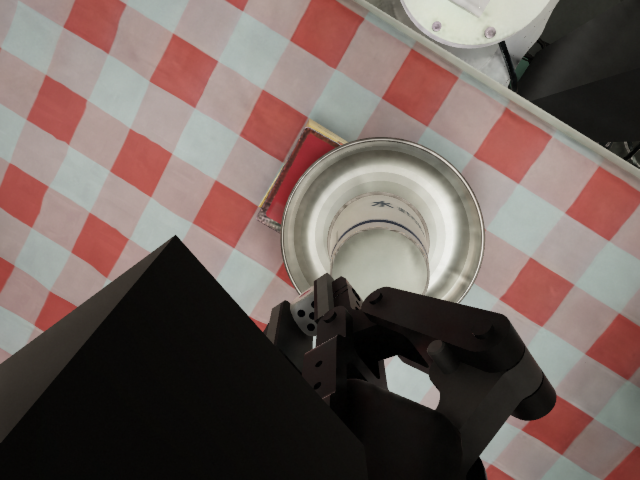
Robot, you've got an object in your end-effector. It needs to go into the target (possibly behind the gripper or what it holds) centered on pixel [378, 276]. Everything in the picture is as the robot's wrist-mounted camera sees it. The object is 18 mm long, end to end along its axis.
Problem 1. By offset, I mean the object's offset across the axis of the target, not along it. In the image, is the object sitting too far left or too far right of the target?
Left

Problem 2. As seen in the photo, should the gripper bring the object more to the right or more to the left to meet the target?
It should bring it more to the right.

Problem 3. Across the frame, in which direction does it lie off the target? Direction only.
left

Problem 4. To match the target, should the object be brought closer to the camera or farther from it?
Closer

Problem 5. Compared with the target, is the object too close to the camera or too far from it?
Too far

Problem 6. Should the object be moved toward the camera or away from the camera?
toward the camera
